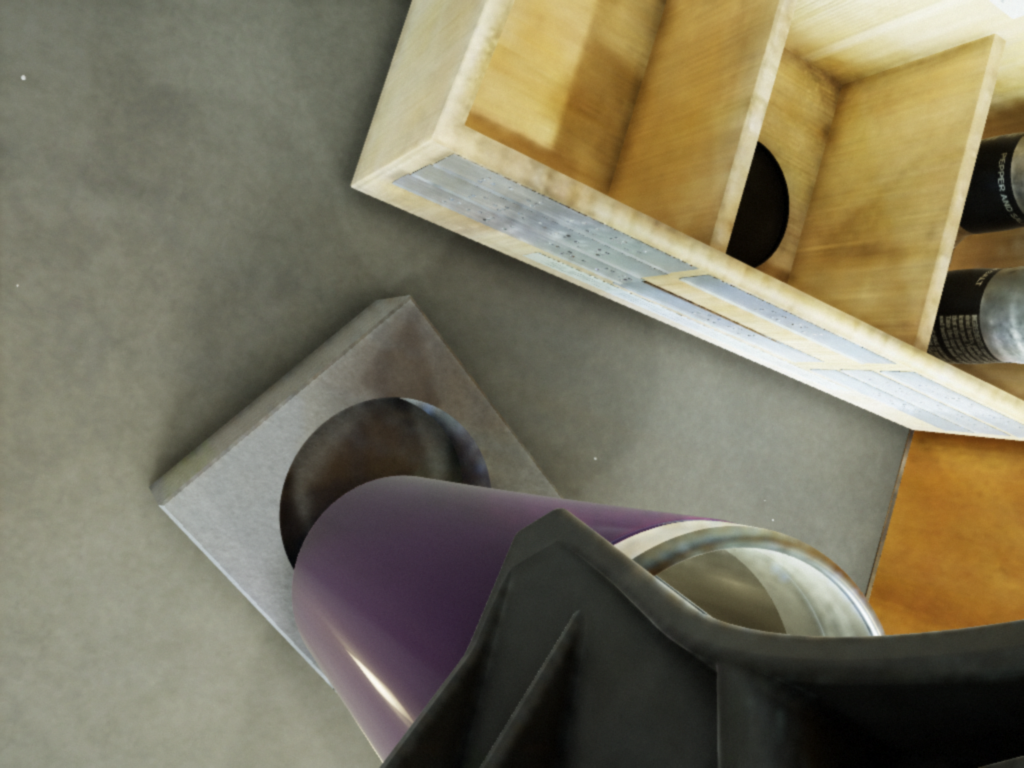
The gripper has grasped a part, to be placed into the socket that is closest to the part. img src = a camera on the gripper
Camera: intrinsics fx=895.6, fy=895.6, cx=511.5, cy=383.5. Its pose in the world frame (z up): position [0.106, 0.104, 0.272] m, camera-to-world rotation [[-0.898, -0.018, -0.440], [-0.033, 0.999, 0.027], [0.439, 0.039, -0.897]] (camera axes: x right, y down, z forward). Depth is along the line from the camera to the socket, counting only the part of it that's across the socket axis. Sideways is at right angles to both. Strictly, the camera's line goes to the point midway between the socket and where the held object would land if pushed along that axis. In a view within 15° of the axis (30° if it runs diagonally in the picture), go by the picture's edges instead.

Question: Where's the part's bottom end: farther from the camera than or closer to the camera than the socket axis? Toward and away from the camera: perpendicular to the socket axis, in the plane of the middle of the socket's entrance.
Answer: farther
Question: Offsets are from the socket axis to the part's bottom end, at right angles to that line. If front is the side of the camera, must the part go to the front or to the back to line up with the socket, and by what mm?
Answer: To the front, 12.5 mm.
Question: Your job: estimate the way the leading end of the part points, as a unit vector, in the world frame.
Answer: [0.02, 0.02, -1.00]
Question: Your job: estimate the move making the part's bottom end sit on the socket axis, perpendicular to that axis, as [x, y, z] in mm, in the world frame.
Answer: [0.4, -22.3, 0.0]
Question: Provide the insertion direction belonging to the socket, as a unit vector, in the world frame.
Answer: [0.00, 0.00, -1.00]
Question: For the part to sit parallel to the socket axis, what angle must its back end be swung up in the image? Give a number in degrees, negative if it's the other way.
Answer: -2
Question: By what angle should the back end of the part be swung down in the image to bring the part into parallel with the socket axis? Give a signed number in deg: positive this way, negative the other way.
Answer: 2
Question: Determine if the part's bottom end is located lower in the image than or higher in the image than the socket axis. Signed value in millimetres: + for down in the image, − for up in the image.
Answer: 18.5
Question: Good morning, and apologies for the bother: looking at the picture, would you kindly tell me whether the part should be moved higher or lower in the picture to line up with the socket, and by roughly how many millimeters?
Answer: Higher, by 18.5 mm
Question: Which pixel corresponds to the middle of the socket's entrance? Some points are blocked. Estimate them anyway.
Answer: (391, 507)
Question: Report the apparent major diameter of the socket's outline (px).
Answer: 225 px
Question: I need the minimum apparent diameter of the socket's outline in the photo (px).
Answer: 206 px
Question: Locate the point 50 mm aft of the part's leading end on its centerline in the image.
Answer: (459, 620)
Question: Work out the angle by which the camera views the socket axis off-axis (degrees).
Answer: 21°
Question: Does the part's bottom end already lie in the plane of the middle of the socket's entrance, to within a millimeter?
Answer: no
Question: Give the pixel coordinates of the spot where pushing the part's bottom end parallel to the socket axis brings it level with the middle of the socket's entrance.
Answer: (390, 576)
